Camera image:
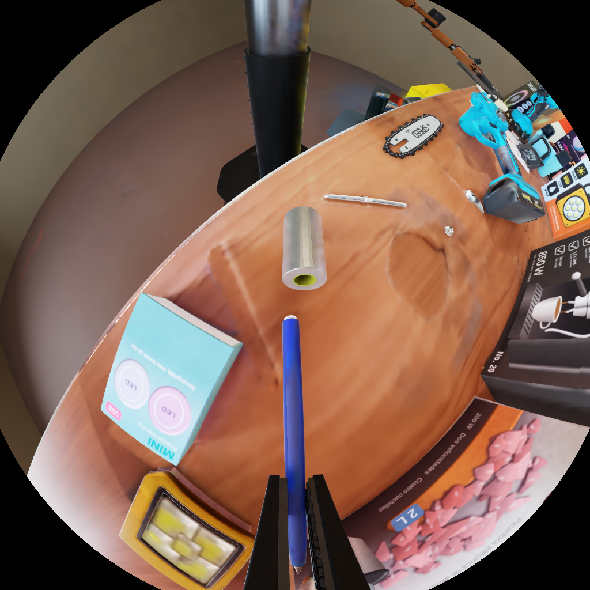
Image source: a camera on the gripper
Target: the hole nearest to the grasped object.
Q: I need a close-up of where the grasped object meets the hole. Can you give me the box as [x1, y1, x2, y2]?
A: [200, 230, 360, 390]
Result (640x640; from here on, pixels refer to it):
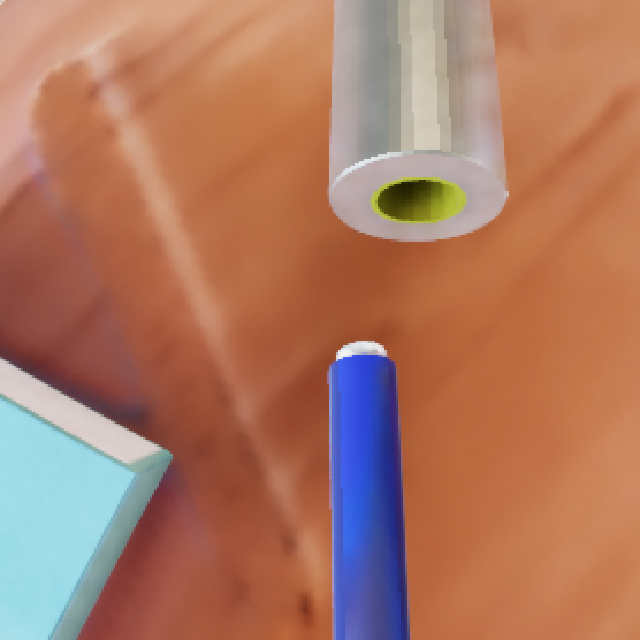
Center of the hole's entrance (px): (418,201)
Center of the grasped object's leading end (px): (362,352)
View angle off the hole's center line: 60°
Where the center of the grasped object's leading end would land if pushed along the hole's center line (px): (363,189)
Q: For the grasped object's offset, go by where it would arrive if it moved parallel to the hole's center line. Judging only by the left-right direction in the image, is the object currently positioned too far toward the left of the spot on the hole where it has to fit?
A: Yes
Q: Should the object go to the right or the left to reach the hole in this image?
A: The right
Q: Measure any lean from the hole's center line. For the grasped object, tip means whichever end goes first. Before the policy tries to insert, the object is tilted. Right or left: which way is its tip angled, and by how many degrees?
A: Left, 2 degrees
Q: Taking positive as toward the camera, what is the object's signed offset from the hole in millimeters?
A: +4 mm
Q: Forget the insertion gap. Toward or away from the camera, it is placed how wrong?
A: Too much toward the camera
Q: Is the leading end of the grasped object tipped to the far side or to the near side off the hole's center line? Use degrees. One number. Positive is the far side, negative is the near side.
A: 7
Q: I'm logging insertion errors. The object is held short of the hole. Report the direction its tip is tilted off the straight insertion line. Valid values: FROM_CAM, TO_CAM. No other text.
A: FROM_CAM
